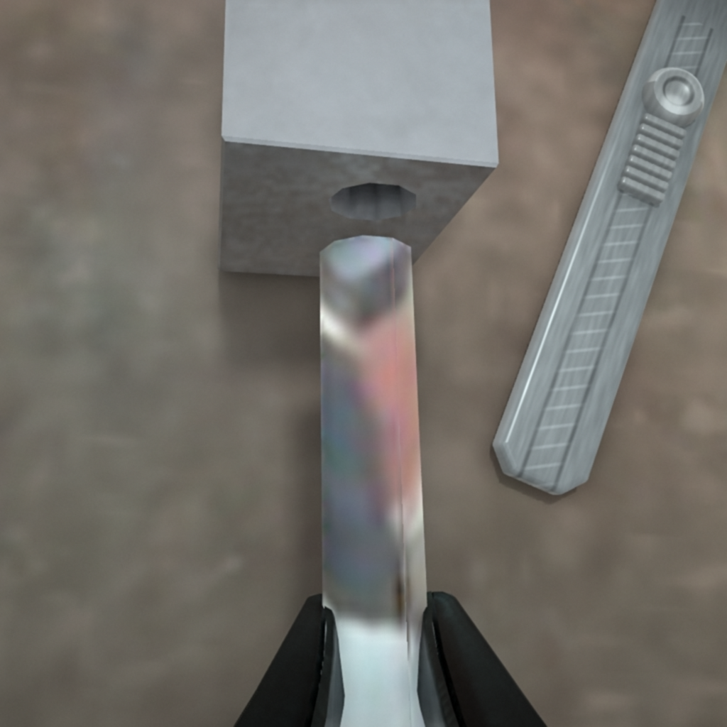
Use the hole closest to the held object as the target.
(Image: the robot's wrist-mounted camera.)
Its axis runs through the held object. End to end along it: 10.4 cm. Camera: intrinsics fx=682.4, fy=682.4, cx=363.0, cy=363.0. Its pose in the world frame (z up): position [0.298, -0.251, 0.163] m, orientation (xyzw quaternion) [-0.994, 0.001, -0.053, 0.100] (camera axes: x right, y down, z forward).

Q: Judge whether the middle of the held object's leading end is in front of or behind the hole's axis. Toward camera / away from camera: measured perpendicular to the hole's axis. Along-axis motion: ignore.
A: in front

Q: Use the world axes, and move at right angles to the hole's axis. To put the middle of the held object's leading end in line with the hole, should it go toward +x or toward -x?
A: +x

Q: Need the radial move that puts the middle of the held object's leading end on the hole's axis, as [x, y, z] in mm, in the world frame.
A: [2.1, 0.0, -7.7]

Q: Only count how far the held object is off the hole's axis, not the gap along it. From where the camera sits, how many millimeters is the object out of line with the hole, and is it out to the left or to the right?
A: 1.2 mm, to the left

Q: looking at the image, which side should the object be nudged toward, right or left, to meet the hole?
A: right

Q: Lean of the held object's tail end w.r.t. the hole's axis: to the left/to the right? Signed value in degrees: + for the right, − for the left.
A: 1

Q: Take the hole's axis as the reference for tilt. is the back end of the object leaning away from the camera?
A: no
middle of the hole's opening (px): (372, 202)
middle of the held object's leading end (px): (366, 255)
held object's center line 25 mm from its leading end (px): (370, 415)
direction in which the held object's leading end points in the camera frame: [-0.02, -0.96, 0.26]
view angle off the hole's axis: 65 deg

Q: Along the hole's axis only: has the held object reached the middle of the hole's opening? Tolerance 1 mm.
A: no
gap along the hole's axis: 12.2 mm
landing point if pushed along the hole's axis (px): (365, 181)
